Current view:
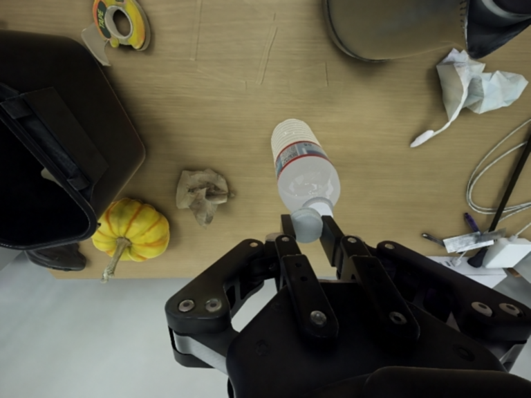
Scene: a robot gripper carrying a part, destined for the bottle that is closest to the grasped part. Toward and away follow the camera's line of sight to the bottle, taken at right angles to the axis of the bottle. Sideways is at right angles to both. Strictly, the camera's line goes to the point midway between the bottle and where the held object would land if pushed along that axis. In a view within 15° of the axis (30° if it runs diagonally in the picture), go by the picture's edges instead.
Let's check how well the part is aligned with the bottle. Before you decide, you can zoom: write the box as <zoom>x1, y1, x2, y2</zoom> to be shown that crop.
<zoom>240, 160, 350, 270</zoom>
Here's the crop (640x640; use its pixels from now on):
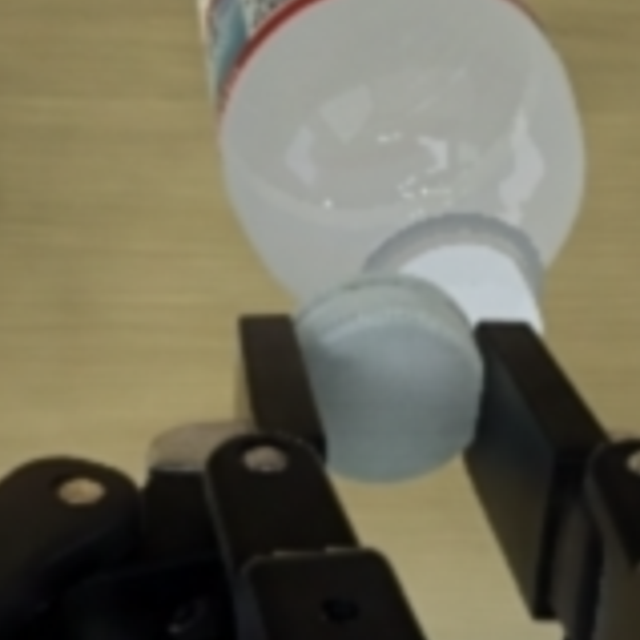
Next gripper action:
Tilt the part's back end 11° farther from the camera, pivoting on its leading end. Move the part 13.2 mm right and 10.1 mm farther from the camera. Then guide it straight on.
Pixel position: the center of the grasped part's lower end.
(374, 359)
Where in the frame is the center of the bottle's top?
(466, 340)
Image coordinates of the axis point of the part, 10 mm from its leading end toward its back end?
(385, 399)
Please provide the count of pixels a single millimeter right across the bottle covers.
6.9
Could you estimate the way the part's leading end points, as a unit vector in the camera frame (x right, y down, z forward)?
[0.02, -0.43, 0.90]
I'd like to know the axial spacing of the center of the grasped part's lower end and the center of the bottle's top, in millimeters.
8.8 mm
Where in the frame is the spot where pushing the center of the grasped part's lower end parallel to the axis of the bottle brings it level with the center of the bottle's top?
(363, 318)
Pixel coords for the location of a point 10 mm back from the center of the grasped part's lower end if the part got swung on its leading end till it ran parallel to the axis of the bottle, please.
(387, 410)
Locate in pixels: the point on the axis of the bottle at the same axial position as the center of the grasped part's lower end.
(481, 382)
